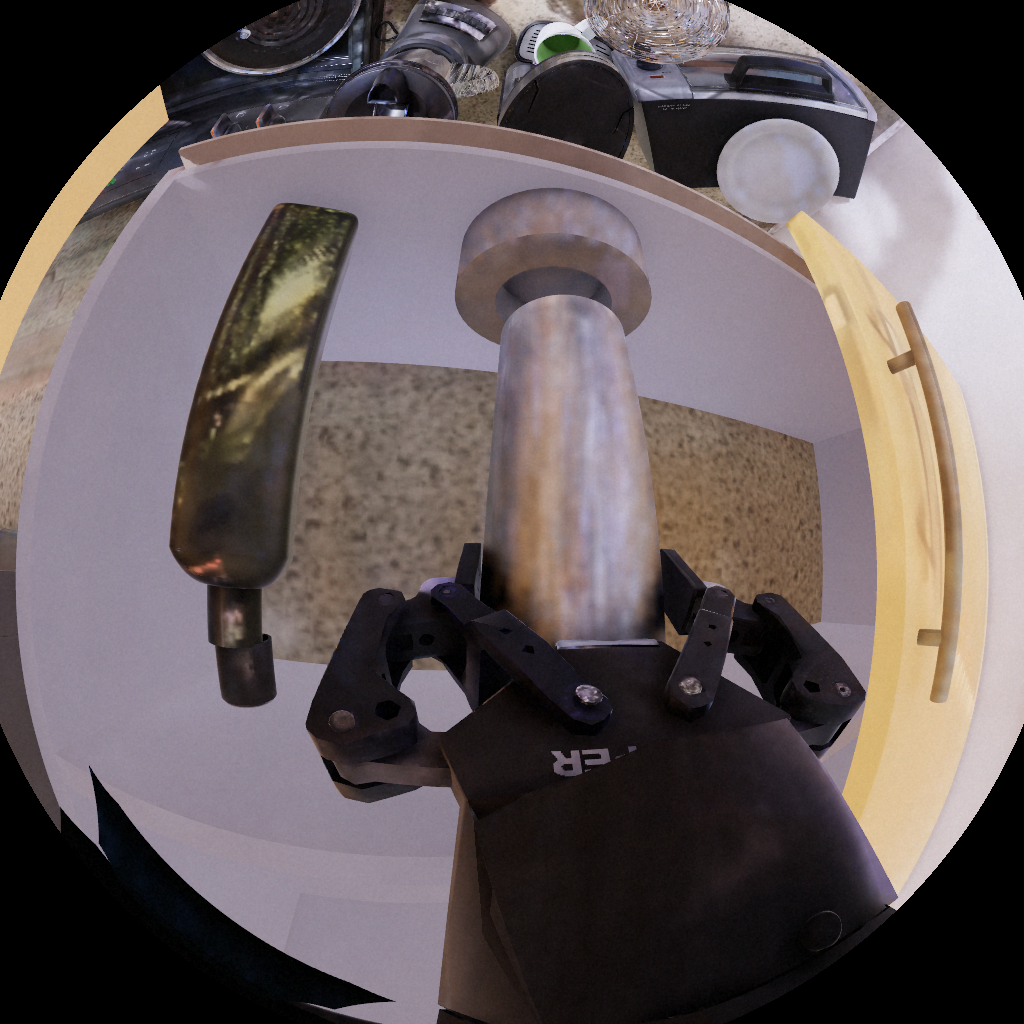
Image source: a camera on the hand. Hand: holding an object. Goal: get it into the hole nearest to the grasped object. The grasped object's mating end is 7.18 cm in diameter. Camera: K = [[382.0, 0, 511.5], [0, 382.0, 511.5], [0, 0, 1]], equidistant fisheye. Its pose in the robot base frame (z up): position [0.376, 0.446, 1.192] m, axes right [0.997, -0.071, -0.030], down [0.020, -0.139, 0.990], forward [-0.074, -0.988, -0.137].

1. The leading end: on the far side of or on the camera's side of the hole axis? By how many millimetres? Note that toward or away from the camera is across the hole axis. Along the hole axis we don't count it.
9.5 mm to the camera's side

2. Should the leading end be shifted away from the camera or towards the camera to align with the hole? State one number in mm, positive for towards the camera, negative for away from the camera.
-9.5

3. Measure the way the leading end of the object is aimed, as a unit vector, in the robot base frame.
[-0.02, -0.18, -0.98]

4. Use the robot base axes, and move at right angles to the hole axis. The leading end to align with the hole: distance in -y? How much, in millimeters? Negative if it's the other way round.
9.7

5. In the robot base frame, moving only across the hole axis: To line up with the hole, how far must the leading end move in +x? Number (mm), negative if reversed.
-4.5

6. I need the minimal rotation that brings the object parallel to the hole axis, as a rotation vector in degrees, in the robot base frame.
[10, -1, 0]

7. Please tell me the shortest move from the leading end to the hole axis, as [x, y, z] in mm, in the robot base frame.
[-4.5, -9.7, 0.0]

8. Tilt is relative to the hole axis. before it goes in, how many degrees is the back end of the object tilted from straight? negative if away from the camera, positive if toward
+10.2°

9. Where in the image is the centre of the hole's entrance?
x=553, y=305

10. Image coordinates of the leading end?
x=562, y=339

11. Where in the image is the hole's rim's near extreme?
x=551, y=266

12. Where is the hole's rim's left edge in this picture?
x=495, y=307

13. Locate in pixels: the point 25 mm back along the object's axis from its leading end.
x=564, y=372

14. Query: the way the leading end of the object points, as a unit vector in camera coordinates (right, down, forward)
[0.03, -0.95, 0.31]

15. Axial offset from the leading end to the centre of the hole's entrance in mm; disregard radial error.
33.8 mm

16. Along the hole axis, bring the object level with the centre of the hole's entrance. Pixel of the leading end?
x=561, y=296

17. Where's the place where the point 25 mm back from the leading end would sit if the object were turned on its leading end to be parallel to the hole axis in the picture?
x=563, y=377
